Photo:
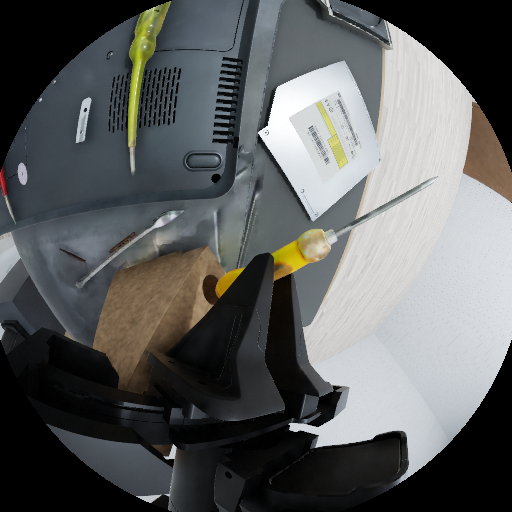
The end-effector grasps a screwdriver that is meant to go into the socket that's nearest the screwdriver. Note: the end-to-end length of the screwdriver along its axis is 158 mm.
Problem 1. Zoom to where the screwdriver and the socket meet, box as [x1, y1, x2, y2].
[160, 200, 330, 370]
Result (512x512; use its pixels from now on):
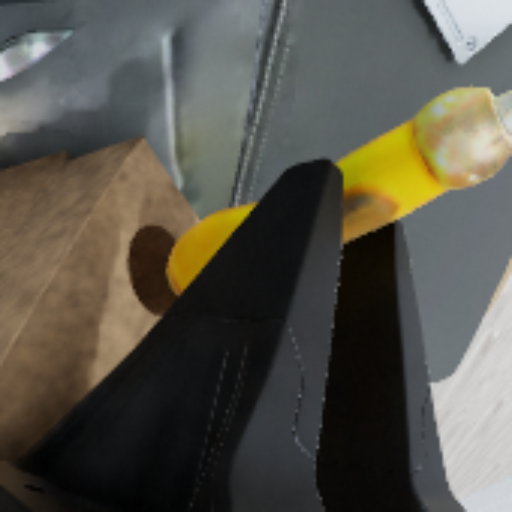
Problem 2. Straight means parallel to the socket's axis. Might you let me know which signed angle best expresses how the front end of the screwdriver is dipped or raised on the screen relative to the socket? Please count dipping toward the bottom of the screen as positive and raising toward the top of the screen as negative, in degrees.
+13°
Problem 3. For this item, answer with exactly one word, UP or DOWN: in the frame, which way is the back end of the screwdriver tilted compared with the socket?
UP
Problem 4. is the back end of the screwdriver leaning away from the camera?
no
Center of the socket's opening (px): (159, 269)
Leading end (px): (185, 279)
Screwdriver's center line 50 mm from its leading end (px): (359, 193)
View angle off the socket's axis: 51°
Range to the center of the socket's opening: 13.9 cm
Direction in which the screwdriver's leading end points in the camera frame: [-0.77, 0.44, 0.47]
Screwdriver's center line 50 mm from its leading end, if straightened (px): (386, 246)
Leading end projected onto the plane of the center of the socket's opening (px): (163, 282)
